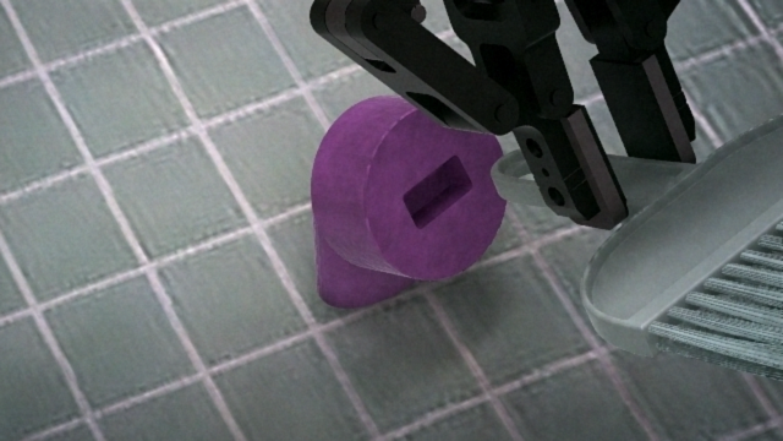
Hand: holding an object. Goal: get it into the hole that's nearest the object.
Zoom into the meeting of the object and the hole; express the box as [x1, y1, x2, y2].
[270, 0, 670, 400]
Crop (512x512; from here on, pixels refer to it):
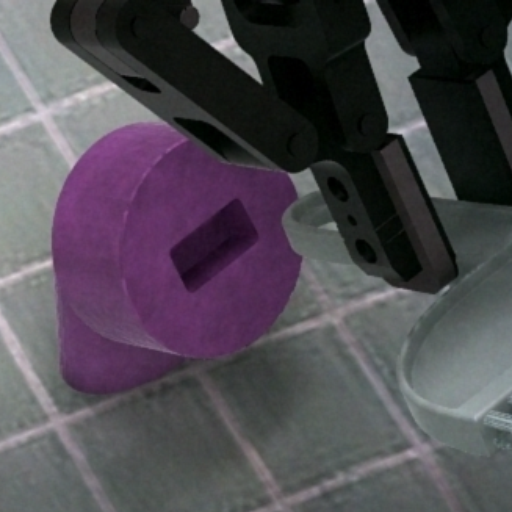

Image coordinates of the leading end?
(298, 216)

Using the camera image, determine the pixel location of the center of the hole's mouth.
(214, 245)

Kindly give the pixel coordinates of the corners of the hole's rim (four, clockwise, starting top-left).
(167, 250), (239, 194), (260, 239), (189, 296)

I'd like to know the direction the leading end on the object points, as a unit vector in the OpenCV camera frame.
[-0.58, -0.12, 0.81]

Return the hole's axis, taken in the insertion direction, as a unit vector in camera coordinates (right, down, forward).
[-0.57, -0.11, 0.81]

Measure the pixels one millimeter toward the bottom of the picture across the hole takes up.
4.2

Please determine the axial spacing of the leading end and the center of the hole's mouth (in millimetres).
35 mm

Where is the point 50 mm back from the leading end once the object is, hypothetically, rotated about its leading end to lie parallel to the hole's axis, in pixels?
(434, 237)

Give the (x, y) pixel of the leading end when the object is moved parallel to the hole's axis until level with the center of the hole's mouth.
(211, 202)

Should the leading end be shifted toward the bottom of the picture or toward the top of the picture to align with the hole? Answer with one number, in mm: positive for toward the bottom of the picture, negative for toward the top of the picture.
10

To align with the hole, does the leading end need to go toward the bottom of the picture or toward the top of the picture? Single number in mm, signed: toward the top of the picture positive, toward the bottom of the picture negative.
-10

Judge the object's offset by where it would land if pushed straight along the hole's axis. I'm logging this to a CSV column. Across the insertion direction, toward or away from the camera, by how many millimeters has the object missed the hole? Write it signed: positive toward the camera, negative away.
3

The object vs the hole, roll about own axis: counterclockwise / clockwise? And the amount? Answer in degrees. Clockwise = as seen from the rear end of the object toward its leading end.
clockwise, 1°

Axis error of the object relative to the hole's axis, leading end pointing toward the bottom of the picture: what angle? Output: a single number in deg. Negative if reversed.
0
